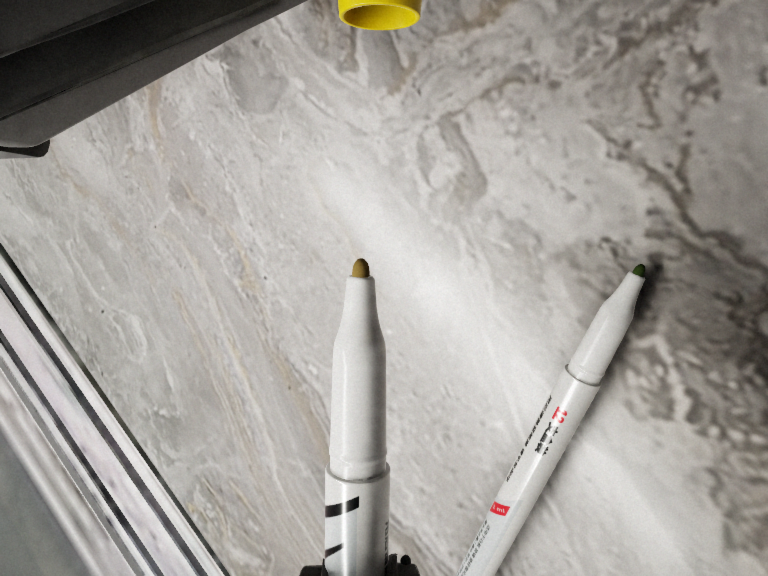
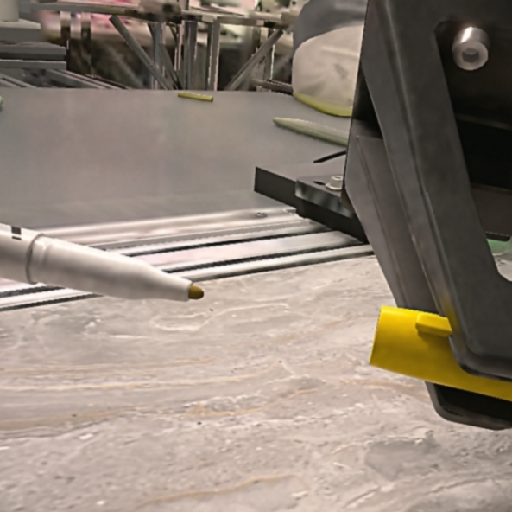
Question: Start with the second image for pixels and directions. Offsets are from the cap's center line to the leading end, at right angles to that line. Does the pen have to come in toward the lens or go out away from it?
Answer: in
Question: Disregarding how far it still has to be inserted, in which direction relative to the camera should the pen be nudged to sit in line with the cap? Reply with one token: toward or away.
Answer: toward
